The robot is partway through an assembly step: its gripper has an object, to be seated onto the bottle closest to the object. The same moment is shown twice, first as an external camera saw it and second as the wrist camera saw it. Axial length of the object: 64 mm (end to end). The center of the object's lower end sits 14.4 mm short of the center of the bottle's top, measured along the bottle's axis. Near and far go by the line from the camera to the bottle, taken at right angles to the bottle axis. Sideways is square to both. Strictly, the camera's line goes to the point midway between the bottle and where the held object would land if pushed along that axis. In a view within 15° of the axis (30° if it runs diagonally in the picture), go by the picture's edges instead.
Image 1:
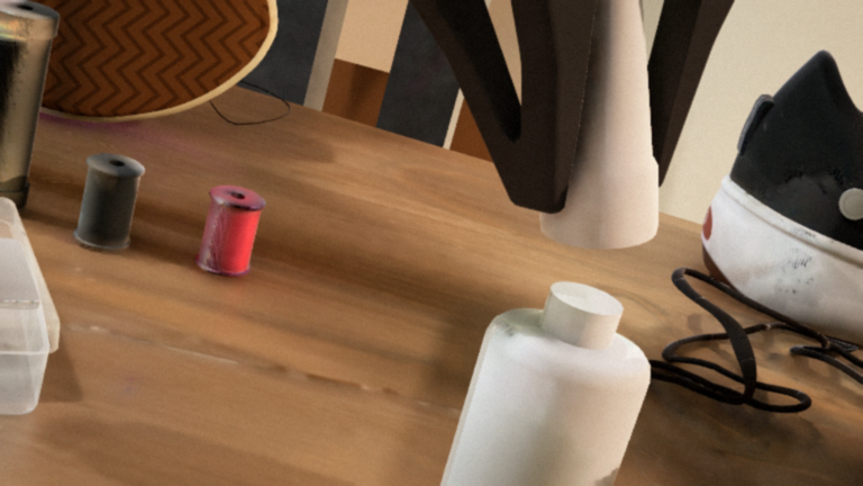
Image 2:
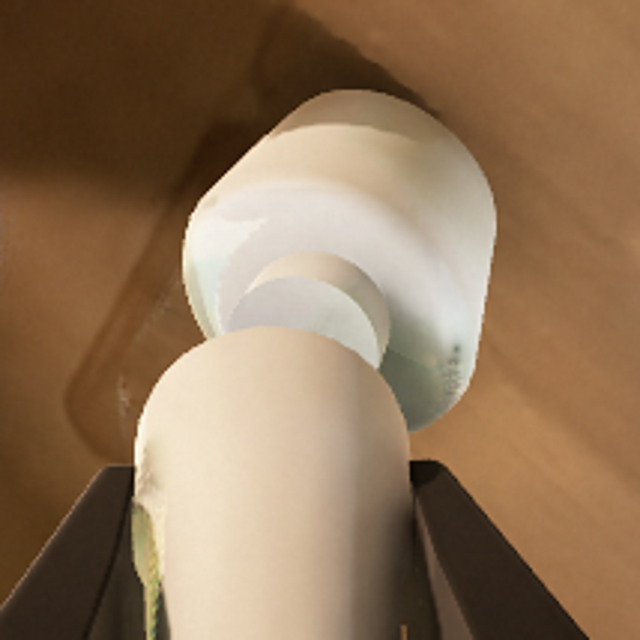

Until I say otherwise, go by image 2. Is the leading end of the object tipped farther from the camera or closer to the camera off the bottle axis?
Closer
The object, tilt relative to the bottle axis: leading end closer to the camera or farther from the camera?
Closer
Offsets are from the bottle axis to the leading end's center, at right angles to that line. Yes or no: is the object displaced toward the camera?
No
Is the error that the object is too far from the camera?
Yes
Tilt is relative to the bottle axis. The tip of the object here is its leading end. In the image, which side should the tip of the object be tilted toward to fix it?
Right
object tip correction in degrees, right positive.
15
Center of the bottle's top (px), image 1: [586, 297]
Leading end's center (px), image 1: [598, 229]
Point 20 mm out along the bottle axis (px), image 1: [616, 209]
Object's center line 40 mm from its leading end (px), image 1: [606, 35]
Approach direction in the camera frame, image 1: [-0.26, 0.91, 0.33]
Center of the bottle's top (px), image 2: [301, 349]
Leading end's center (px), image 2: [272, 439]
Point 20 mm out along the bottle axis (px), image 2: [252, 439]
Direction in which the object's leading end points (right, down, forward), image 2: [0.03, -0.34, 0.94]
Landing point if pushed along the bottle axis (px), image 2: [304, 374]
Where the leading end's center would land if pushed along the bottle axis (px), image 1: [577, 292]
